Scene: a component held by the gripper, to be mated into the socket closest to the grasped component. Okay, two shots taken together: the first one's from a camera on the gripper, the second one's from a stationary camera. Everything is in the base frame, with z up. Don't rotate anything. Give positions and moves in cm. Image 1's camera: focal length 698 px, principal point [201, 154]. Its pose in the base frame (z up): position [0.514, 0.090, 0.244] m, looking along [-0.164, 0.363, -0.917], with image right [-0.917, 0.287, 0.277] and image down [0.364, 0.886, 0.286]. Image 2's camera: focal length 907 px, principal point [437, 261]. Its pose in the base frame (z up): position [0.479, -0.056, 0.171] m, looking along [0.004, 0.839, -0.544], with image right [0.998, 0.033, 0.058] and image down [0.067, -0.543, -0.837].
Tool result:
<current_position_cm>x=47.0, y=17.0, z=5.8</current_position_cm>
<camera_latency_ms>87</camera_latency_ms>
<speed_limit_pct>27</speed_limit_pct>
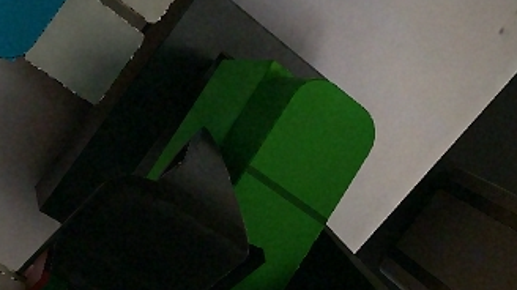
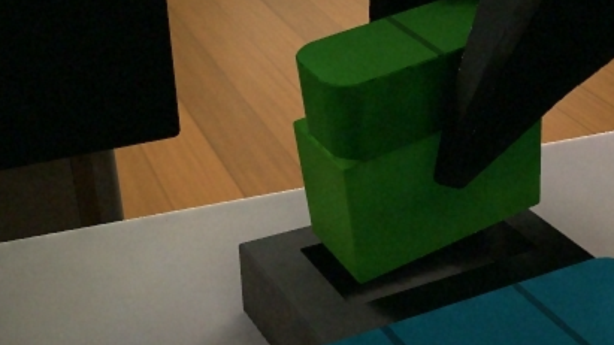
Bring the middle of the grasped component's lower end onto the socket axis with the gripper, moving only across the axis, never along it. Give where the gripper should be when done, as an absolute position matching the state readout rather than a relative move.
x=46.9, y=17.2, z=5.8
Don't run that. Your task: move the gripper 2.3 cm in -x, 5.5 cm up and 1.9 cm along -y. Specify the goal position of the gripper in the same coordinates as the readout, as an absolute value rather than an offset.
x=44.7, y=15.1, z=11.3
